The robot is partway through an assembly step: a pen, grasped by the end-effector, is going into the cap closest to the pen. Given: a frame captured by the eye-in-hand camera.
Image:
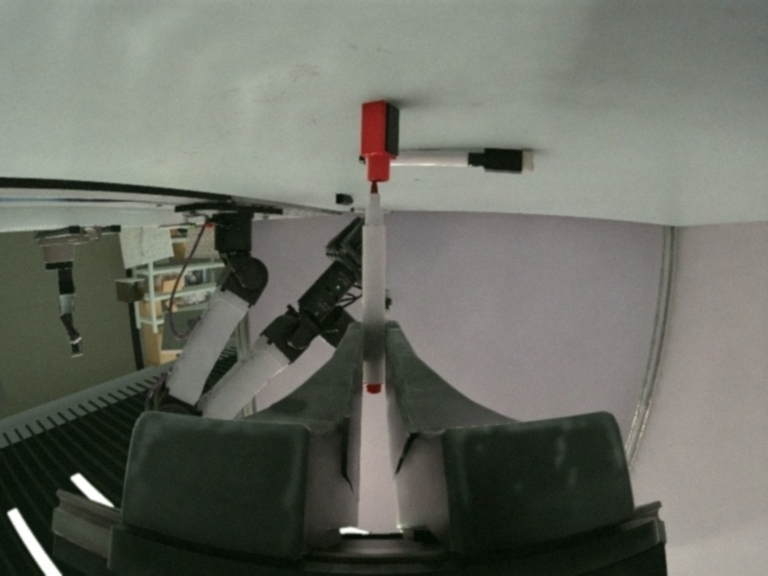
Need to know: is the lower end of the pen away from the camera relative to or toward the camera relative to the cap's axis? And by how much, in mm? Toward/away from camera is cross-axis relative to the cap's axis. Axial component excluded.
Unclear from this view: probably between 9.0 mm toward and 3.0 mm away. A closer look or another angle would help.
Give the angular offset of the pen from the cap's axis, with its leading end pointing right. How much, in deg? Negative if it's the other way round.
-1
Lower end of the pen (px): (374, 181)
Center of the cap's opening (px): (378, 180)
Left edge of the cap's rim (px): (369, 180)
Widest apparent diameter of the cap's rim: 18 px
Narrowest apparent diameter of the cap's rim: 3 px
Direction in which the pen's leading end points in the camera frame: [0.00, -0.99, -0.13]
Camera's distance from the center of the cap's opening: 15.1 cm
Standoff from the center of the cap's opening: 0.8 mm
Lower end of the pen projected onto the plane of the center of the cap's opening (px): (374, 179)
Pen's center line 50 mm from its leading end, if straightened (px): (372, 303)
